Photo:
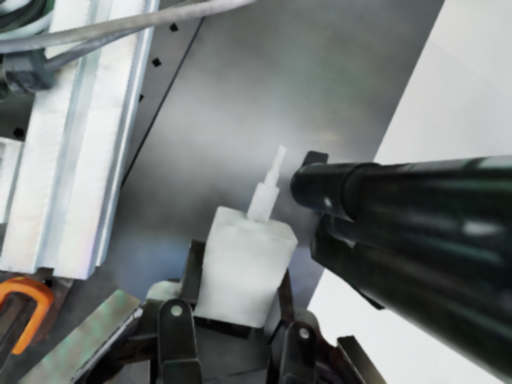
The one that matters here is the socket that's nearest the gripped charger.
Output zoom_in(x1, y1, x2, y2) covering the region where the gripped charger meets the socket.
zoom_in(40, 60, 340, 360)
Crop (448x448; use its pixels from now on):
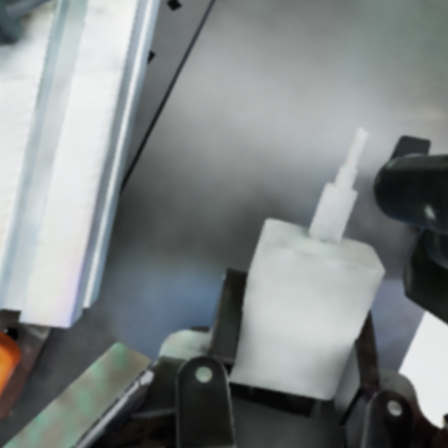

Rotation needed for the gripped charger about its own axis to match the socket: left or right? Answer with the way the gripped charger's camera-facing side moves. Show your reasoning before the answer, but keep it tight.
Across its leading end, its midline runs from x=249, y=388 to x=290, y=396
Matched to the socket, that would run from x=250, y=386 to x=290, y=398
So it's rolled about 9° right
Answer: left

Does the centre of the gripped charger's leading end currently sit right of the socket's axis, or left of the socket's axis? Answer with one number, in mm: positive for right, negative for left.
+1.5

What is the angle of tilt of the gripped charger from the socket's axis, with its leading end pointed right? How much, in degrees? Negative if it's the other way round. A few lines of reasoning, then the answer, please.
Leading end at x=270, y=392
50 mm back along its center line: x=316, y=261
If it were straight, that would be at x=314, y=261
The difference has a component of 2.5 px right
At about 3.26 px/mm, that's 2.5 / 3.26 = 0.8 mm
Its back end leans asin(0.8 / 50) = 1° that way, so its leading end points left
Answer: -1

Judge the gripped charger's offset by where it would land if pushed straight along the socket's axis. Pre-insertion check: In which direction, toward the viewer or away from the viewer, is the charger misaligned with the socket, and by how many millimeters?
Toward the viewer, 4.1 mm

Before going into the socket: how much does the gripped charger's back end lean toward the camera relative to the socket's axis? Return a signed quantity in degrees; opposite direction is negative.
-1
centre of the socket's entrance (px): x=268, y=383
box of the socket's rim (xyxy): [206, 349, 322, 421]
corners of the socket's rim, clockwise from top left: x=222, y=349, x=322, y=378, x=320, y=421, x=206, y=389
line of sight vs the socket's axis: 52 degrees
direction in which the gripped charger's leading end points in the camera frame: [-0.32, 0.91, 0.27]
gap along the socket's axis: 0.2 mm
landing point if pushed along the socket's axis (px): x=270, y=392
